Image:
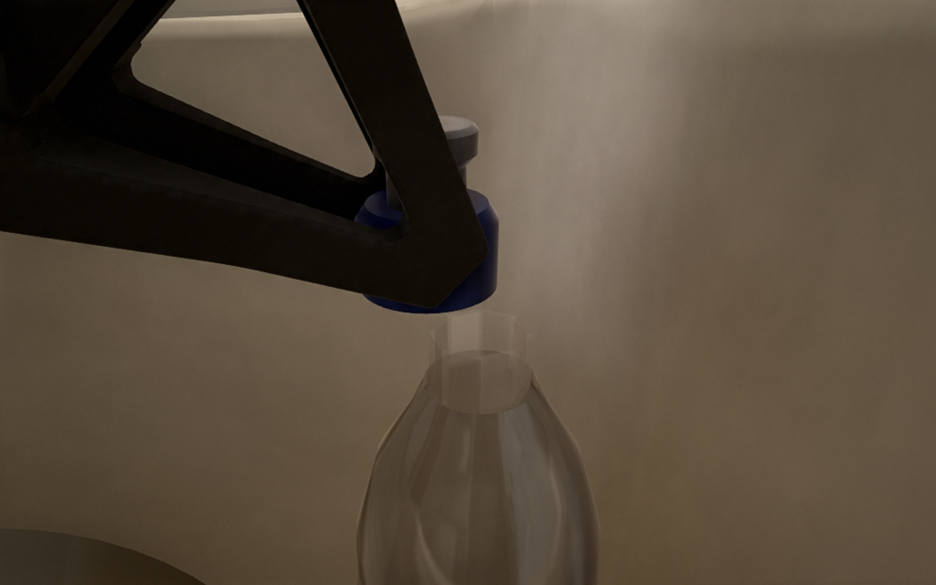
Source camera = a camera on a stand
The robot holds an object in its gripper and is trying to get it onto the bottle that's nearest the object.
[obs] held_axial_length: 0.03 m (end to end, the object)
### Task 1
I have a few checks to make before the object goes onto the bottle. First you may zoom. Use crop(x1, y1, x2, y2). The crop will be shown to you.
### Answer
crop(280, 170, 610, 500)
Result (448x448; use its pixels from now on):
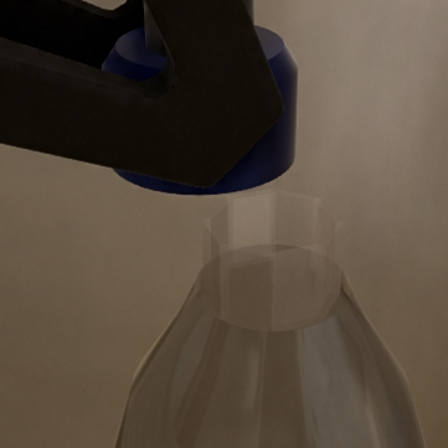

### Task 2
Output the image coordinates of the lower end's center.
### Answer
[202, 151]

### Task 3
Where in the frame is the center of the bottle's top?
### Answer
[273, 220]

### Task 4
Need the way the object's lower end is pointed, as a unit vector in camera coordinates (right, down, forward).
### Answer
[-0.01, 0.90, 0.44]

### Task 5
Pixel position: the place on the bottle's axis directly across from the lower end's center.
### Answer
[274, 147]

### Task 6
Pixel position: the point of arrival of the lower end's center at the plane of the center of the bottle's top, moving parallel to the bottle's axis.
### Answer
[204, 225]

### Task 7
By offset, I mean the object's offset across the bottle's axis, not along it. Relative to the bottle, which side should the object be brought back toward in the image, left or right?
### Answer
Right

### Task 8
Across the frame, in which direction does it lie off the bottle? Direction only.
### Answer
left

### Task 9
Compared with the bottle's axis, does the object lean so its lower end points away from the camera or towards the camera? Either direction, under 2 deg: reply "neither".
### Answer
neither

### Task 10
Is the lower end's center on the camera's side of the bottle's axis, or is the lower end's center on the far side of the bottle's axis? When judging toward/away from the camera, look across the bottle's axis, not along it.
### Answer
Camera's side
